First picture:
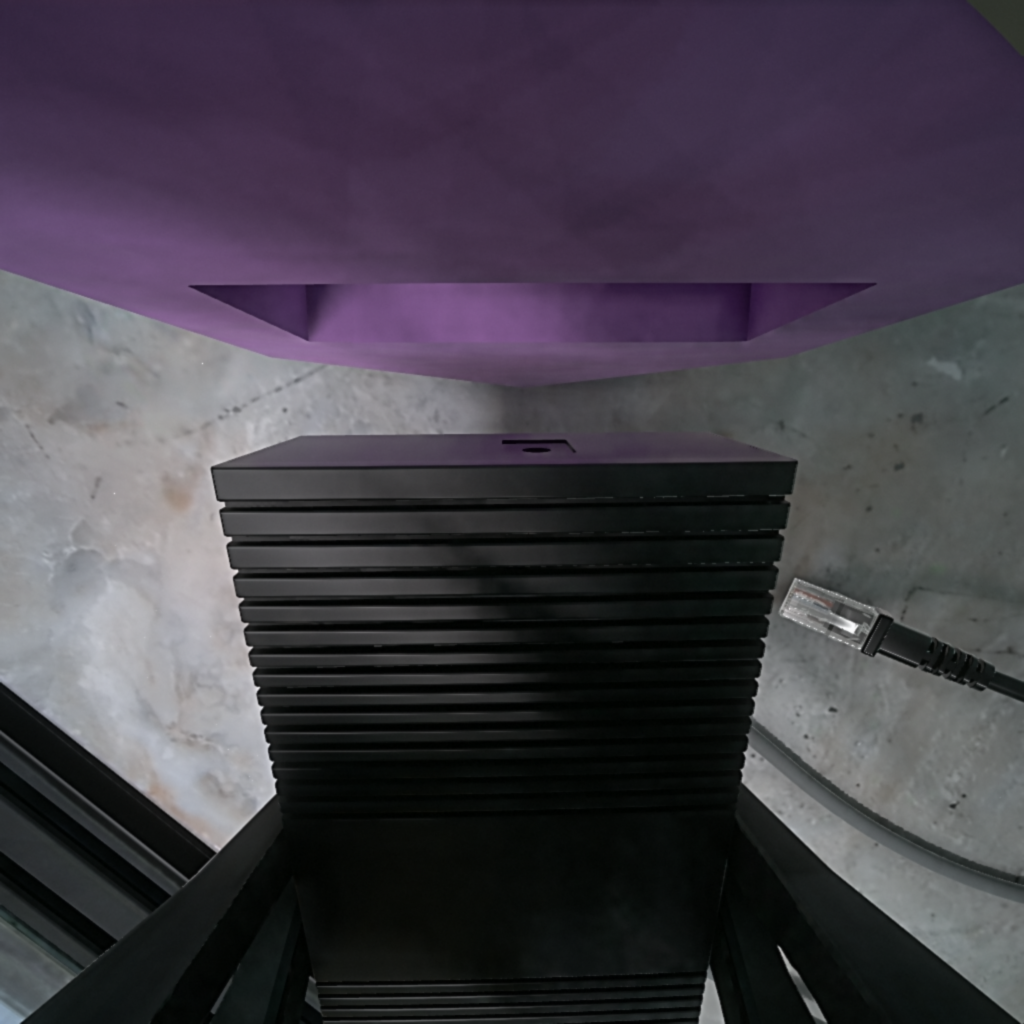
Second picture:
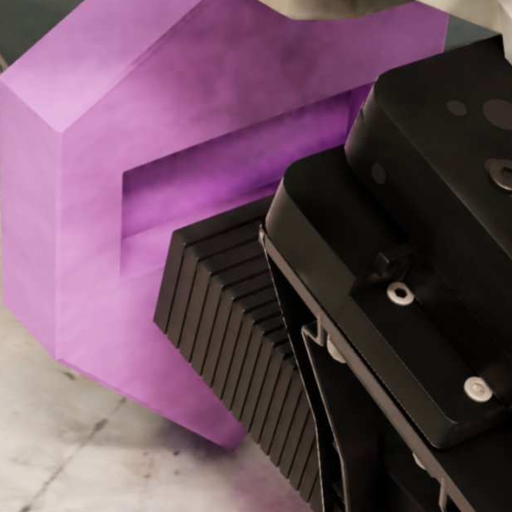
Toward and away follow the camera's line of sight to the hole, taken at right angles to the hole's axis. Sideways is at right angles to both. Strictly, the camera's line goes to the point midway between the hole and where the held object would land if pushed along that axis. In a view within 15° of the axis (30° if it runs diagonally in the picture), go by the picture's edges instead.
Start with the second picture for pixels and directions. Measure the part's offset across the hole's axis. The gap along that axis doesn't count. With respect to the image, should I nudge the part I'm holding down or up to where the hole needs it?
up
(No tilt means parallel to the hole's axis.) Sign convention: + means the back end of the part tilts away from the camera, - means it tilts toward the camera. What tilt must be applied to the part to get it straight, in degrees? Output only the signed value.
-7
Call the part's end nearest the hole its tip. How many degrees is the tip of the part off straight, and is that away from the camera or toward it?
7°, toward the camera
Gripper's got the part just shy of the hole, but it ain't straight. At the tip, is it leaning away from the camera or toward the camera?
Toward
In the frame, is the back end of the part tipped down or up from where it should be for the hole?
down
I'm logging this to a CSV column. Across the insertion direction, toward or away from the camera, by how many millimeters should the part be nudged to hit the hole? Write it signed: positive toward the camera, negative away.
-0.6
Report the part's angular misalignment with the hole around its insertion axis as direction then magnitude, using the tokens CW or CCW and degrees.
CW 2
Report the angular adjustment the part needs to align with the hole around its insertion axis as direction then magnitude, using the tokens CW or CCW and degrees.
CCW 2
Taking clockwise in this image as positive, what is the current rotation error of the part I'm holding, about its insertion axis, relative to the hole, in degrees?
+2°
